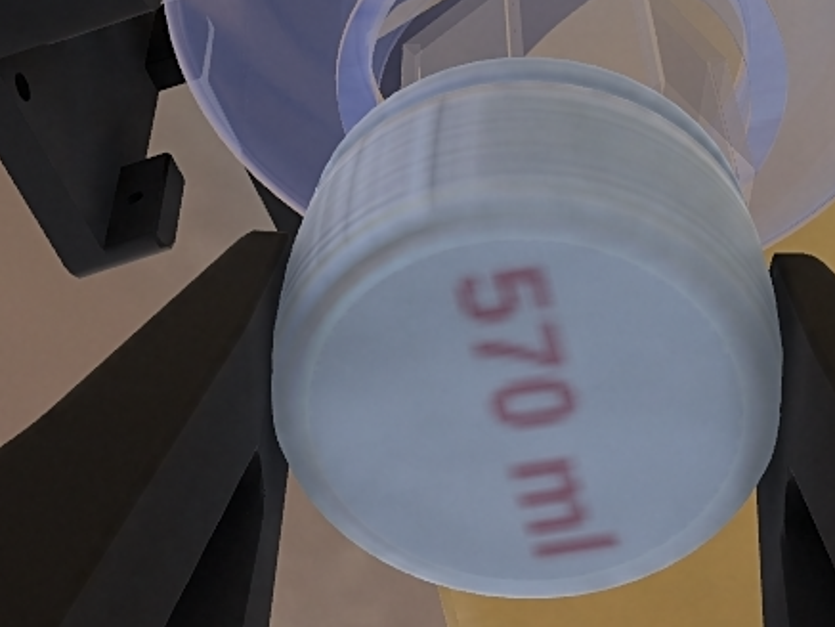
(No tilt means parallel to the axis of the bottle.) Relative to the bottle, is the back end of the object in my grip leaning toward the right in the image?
No
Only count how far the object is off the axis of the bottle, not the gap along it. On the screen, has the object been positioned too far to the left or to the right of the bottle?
It has been positioned too far to the left.
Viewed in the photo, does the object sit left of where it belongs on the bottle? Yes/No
Yes
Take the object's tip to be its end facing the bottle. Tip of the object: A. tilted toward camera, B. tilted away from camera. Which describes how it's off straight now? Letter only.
B
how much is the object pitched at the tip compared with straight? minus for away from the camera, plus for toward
-4°
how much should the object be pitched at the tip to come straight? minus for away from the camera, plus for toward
+4°
